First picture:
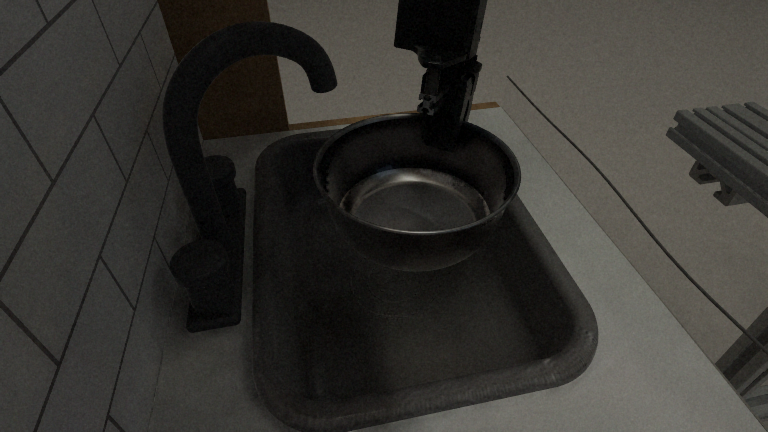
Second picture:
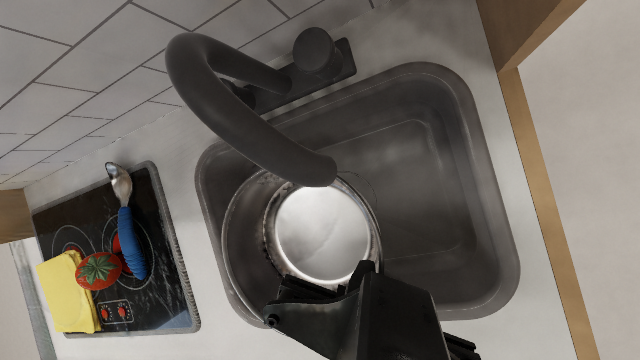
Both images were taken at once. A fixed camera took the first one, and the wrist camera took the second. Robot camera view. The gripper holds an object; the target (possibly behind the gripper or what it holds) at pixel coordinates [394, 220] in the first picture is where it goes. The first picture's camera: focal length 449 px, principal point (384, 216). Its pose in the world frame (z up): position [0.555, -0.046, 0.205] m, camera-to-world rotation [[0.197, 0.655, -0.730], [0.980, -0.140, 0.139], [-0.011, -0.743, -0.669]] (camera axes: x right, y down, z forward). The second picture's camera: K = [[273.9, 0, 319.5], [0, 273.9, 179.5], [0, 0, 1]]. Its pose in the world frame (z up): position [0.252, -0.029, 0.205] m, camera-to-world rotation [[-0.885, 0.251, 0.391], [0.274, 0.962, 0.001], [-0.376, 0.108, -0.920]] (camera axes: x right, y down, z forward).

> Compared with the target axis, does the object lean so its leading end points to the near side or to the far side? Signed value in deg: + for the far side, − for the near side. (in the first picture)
-0.2
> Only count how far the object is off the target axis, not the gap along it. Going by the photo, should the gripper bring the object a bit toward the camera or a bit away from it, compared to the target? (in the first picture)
A bit away from the camera, 2 mm.
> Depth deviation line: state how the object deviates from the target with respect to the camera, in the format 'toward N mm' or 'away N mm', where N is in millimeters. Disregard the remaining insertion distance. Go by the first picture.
toward 2 mm
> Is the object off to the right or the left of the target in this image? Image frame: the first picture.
The right
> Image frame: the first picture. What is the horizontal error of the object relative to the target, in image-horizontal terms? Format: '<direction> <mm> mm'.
right 13 mm
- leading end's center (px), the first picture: (413, 222)
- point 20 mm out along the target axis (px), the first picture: (394, 196)
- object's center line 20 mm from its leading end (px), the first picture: (414, 198)
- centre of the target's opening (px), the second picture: (321, 218)
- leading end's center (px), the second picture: (319, 233)
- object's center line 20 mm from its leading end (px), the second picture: (309, 241)
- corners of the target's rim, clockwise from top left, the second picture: (193, 160), (445, 60), (515, 305), (239, 322)
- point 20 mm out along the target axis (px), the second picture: (311, 224)
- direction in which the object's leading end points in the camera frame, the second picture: [0.37, -0.10, 0.92]
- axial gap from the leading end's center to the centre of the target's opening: 0.0 cm
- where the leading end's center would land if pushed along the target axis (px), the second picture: (319, 233)
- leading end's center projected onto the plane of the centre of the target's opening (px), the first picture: (413, 222)
